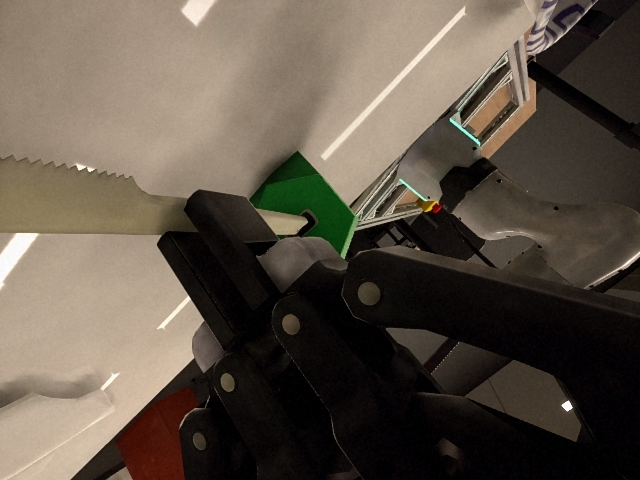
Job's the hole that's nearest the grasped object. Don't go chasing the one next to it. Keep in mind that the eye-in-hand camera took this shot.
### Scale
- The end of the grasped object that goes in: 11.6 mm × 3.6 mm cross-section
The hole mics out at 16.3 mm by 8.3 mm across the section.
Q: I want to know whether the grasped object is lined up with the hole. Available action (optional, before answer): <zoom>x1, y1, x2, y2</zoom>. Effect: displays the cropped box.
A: <zoom>250, 170, 350, 270</zoom>
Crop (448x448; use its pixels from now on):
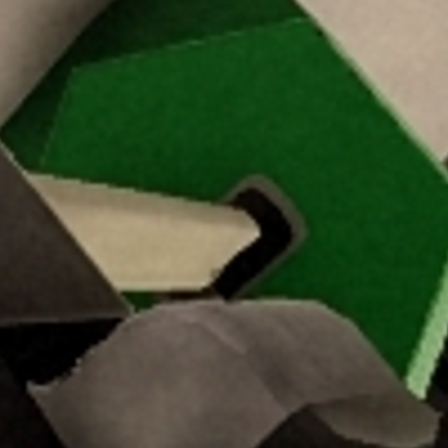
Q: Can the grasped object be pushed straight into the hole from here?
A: Not yet. Swing the grasped object's tail end 14.7° right, pivoting on its leading end. Then push it straight in.
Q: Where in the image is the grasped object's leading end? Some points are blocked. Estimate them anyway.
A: (229, 250)
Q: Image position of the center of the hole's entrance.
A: (224, 254)
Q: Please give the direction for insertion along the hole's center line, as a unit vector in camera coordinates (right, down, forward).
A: [0.18, -0.04, 0.98]
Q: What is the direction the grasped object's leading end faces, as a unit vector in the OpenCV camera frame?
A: [0.42, -0.01, 0.91]
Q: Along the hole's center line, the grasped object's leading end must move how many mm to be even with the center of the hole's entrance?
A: Unclear when looking along the axis: about 0 to 17 mm. A side view would settle it.
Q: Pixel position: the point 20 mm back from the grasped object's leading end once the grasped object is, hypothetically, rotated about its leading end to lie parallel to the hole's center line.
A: (178, 248)
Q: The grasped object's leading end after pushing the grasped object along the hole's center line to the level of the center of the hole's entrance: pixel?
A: (238, 250)
